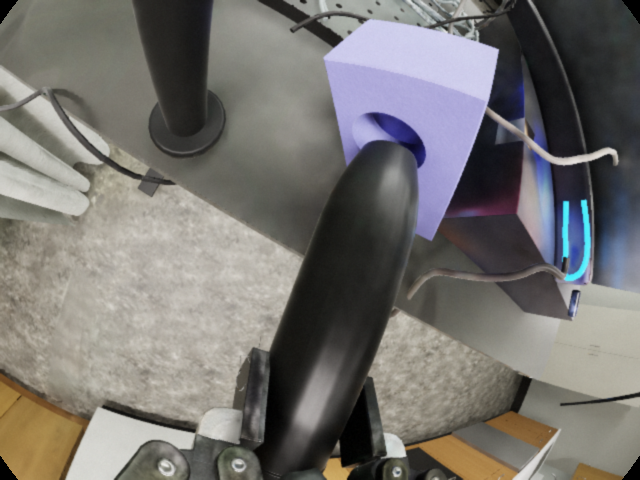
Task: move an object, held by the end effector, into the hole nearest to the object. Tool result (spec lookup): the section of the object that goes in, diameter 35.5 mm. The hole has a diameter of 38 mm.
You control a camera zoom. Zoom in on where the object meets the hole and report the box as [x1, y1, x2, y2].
[210, 50, 580, 420]
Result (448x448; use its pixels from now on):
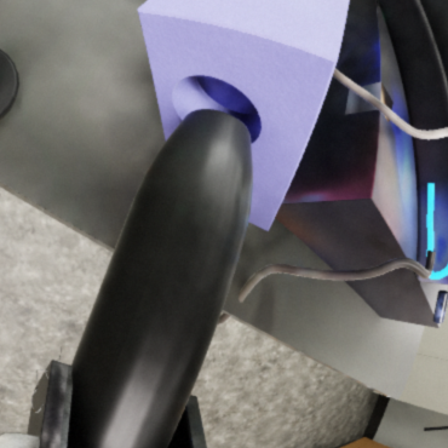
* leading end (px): [217, 127]
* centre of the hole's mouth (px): [215, 114]
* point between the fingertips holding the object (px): [115, 392]
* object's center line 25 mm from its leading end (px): [199, 187]
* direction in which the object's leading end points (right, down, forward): [0.34, -0.92, 0.16]
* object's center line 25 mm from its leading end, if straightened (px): [187, 179]
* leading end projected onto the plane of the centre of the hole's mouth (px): [226, 113]
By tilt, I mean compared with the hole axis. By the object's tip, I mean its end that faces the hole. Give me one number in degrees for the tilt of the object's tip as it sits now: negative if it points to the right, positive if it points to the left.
+11°
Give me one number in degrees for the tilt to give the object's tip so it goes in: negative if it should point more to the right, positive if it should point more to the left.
-11°
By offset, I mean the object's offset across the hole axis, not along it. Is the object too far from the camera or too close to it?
Too close to the camera, by 3.9 mm.
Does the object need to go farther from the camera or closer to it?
Farther from the camera, by 3.9 mm.
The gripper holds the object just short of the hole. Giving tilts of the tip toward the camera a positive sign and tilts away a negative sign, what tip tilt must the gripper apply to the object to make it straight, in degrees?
-4°
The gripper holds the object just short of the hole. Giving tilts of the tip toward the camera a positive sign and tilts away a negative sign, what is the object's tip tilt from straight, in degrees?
+4°
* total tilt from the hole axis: 12°
